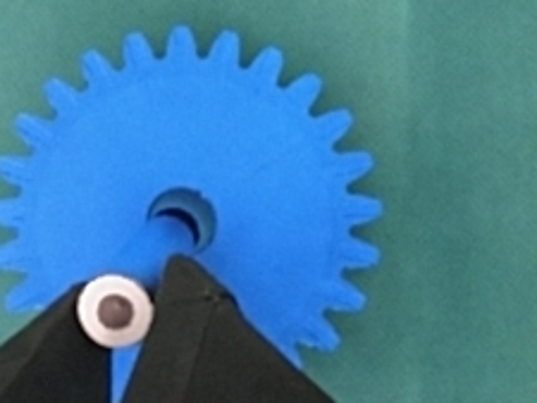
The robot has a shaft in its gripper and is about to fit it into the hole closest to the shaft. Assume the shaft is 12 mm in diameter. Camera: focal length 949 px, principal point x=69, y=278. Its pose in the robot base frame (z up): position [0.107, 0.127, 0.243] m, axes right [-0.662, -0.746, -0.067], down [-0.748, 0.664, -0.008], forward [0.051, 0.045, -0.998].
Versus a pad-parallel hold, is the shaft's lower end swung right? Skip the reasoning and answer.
no

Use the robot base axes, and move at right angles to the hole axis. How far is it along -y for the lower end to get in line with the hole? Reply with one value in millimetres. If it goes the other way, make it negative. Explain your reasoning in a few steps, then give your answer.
Move right ≈ 3.7 mm, along [-0.66, -0.75, 0.00]
Move down in the image ≈ -4.9 mm, along [-0.75, 0.66, 0.00]
y: 3.7 × -0.75 + -4.9 × 0.66 = -6.0 mm
Answer: 6.0

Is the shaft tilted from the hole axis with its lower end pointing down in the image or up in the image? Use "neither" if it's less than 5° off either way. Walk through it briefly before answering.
Lower end at x=165, y=244
50 mm back along its center line: x=115, y=312
If it were straight, that would be at x=176, y=229
The difference has a component of 82.0 px down in the image
At about 6.68 px/mm, that's 82.0 / 6.68 = 12.3 mm
Its tail end leans asin(12.3 / 50) = 14° that way, so its lower end points up in the image
Answer: up

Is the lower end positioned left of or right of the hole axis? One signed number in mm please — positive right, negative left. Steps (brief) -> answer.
Lower end at x=165, y=244, hole at x=182, y=221
Gap along the axis ≈ 5.5 mm
Pushed straight in, it lands at x=164, y=245
Its miss has a component of 17.9 px left
Scale that way ≈ 4.87 px/mm
Offset = 17.9 / 4.87 = 3.7 mm
Answer: -3.7

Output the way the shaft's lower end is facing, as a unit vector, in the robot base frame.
[0.06, -0.30, -0.95]

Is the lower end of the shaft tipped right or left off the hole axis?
right

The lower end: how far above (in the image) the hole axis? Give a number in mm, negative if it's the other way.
-4.9

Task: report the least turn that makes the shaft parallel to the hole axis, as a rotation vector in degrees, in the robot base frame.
[17, 4, 0]

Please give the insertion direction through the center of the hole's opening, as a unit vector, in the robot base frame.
[0.00, 0.00, -1.00]
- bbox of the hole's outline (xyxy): [148, 188, 215, 254]
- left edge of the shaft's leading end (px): x=135, y=243
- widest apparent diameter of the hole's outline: 66 px
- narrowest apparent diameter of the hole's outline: 65 px
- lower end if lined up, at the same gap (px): x=183, y=220
